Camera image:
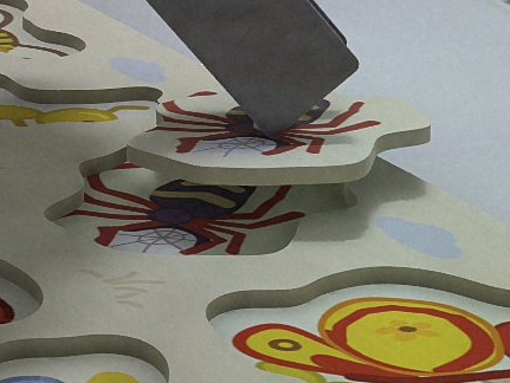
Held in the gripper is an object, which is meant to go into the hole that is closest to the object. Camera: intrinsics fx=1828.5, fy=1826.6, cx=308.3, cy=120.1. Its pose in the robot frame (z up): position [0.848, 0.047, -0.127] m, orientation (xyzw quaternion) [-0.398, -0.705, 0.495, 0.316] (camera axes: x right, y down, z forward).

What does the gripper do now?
Tilt the object's back end 3° to the right and 3° toward the viewer, pivoting on its leading end. Move the object 14 mm to the left and 10 mm toward the viewer. Then guide it straight in.

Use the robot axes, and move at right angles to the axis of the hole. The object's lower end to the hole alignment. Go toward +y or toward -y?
-y

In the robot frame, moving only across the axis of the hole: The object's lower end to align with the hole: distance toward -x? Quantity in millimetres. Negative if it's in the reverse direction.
-16

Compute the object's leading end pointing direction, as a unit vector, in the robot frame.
[0.02, 0.07, -1.00]

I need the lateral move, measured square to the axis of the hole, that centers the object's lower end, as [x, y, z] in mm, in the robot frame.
[15.5, -7.7, 0.0]

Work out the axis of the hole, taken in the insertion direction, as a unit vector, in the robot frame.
[0.00, 0.00, -1.00]
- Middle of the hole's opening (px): (197, 194)
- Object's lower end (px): (272, 139)
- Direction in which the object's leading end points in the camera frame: [0.00, 0.97, 0.26]
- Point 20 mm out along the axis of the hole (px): (201, 98)
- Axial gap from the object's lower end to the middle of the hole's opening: 9 mm
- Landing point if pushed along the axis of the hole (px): (270, 180)
